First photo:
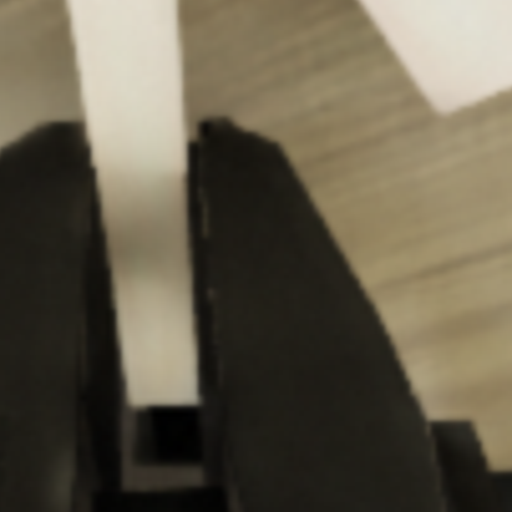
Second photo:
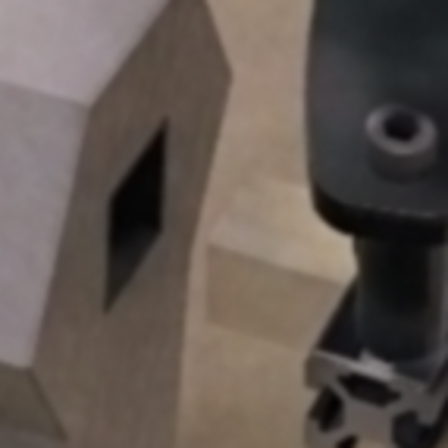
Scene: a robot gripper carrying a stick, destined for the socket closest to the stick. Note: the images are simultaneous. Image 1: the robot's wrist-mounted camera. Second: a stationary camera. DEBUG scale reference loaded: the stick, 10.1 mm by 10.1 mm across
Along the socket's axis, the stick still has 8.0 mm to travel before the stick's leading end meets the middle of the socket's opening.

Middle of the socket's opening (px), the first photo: [182, 420]
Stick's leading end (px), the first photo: [164, 373]
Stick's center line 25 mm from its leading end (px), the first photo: [152, 257]
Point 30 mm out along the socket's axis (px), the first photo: [164, 285]
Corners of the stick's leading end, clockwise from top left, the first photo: [130, 343], [198, 340], [202, 405], [129, 407]
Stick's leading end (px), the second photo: [226, 246]
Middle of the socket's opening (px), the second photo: [136, 214]
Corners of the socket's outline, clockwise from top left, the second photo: [164, 126], [159, 228], [108, 303], [112, 200]
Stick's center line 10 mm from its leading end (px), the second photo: [330, 277]
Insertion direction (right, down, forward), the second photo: [-0.93, -0.27, 0.25]
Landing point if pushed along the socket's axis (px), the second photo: [144, 222]
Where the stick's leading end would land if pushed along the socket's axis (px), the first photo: [169, 404]
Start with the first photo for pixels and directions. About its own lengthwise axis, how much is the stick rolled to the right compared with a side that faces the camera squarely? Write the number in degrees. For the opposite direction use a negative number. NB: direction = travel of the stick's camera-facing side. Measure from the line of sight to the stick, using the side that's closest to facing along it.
-4
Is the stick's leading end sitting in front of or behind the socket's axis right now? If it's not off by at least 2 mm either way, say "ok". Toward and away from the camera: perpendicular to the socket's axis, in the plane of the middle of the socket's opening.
Behind
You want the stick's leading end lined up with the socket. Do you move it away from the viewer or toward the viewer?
Toward
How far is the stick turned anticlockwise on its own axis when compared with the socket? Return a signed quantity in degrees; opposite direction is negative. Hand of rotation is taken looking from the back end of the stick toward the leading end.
4
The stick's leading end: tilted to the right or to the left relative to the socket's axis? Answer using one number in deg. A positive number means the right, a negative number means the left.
-1
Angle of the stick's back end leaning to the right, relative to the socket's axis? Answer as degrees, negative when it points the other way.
1
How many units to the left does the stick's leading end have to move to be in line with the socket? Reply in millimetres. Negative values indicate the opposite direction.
-1.5
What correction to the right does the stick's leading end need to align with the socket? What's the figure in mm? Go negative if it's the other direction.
1.5
